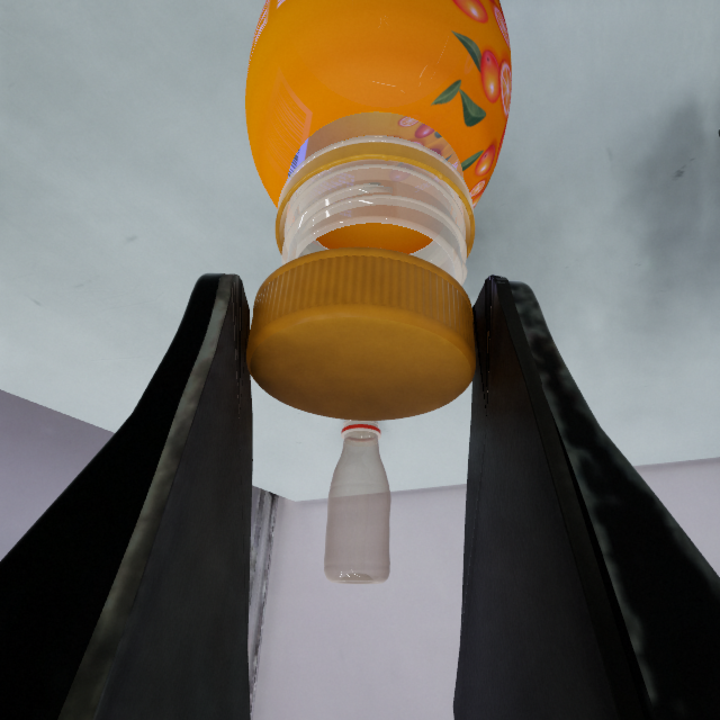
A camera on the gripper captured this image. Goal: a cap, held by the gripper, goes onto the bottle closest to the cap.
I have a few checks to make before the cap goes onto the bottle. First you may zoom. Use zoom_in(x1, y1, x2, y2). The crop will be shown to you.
zoom_in(140, 80, 530, 470)
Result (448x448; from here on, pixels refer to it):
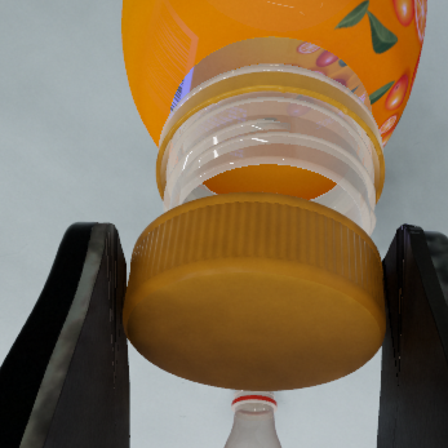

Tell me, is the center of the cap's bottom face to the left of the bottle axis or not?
yes

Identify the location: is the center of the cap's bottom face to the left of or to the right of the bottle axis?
left

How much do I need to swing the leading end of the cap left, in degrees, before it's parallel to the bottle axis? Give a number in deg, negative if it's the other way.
+1

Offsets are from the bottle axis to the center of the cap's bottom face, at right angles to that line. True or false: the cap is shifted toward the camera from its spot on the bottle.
False

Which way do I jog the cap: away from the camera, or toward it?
toward

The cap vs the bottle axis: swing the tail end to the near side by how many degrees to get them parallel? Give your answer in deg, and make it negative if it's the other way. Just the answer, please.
+1
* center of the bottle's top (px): [268, 237]
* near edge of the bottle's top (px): [271, 156]
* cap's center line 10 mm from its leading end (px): [253, 334]
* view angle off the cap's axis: 55°
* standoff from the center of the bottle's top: 7 mm
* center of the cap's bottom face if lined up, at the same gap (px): [268, 272]
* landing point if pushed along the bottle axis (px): [257, 245]
